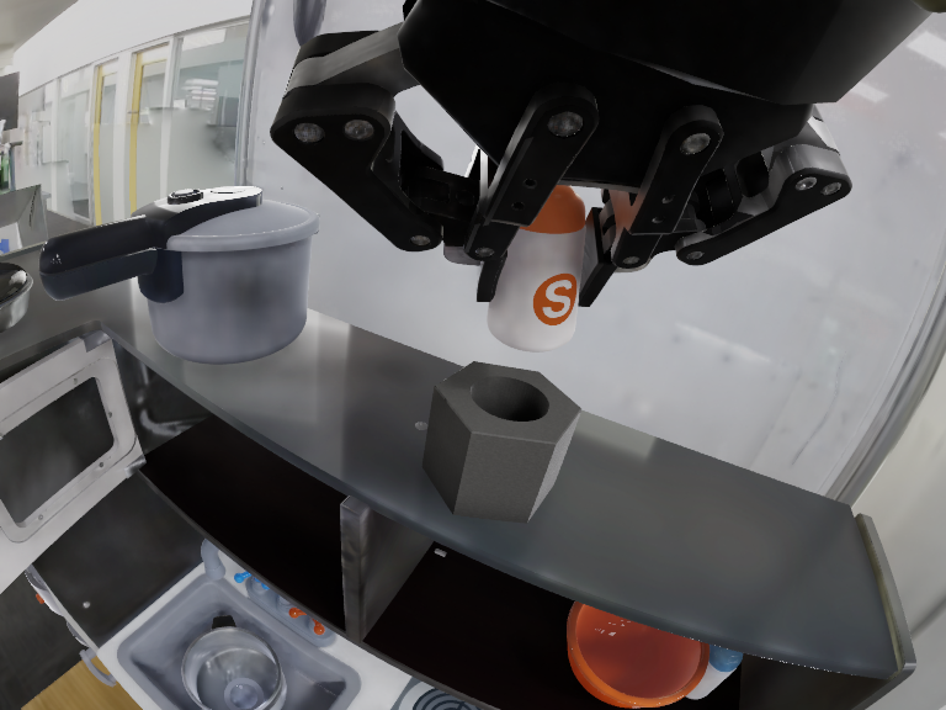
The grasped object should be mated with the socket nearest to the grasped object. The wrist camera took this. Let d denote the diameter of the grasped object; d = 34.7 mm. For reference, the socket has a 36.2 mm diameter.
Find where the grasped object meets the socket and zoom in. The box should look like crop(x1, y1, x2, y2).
crop(340, 200, 690, 550)
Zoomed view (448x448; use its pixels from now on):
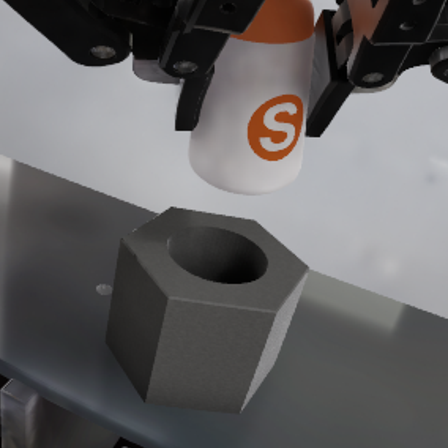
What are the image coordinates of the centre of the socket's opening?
(218, 253)
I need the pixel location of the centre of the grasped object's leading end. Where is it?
(243, 165)
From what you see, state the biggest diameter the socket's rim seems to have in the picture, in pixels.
103 px
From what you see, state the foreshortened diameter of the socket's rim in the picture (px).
53 px
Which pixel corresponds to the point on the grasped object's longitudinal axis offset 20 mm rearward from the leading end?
(250, 108)
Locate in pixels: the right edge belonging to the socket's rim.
(268, 265)
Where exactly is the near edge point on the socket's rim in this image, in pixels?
(210, 281)
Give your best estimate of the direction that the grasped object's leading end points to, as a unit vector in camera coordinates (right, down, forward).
[-0.03, 0.79, 0.61]
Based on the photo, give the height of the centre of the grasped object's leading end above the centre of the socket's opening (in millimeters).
37.4 mm
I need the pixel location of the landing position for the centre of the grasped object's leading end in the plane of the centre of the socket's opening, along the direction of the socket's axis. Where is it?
(217, 266)
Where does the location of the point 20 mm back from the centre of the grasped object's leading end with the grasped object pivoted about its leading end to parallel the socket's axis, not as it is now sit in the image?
(258, 104)
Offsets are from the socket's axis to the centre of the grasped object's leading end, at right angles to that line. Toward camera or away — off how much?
8.4 mm toward the camera.
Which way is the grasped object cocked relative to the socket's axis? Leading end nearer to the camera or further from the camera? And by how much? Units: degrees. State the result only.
Further, 12°
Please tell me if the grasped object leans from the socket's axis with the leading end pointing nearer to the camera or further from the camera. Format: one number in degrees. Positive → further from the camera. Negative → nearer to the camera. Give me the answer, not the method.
12
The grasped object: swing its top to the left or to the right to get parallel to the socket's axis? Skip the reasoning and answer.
Right
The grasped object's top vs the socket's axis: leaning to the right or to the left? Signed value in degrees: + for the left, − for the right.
6
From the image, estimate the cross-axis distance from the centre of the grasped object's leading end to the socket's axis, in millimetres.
8.5 mm
